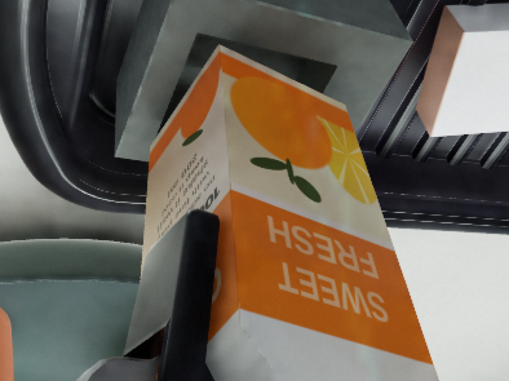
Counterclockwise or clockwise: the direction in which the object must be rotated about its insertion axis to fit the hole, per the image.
counterclockwise

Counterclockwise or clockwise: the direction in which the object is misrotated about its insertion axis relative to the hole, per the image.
clockwise

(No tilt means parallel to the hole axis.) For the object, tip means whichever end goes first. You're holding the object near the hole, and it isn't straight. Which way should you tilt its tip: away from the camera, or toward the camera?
toward

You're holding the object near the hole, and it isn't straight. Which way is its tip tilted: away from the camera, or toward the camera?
away

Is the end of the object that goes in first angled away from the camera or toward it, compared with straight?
away

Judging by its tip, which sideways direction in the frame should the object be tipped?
Left
